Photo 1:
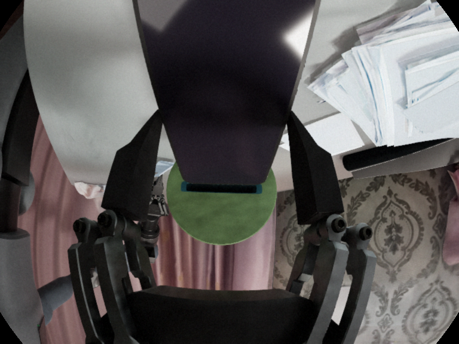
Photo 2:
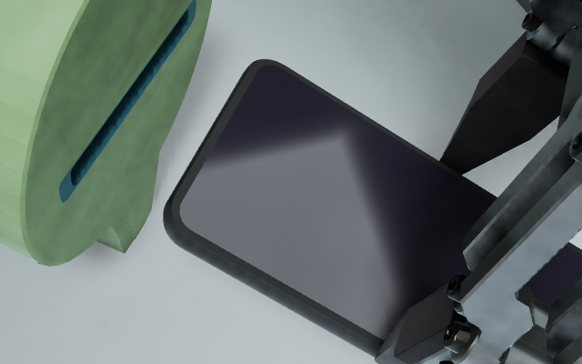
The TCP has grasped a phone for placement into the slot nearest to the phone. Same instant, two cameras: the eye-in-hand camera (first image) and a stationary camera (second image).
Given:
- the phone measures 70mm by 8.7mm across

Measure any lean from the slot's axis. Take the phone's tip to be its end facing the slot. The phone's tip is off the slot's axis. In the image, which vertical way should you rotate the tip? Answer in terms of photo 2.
Down
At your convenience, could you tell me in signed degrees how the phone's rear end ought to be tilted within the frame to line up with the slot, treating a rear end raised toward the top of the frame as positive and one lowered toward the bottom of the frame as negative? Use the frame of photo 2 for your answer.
+8°
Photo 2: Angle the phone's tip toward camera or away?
away
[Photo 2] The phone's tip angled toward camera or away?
toward
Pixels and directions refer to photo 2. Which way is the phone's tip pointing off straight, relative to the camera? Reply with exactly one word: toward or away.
toward
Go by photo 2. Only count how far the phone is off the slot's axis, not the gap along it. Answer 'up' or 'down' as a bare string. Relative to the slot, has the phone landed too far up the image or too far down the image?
down
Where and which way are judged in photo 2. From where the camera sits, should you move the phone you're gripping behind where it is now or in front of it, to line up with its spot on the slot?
Behind
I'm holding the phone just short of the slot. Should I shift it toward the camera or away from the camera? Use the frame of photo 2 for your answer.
I should shift it away from the camera.
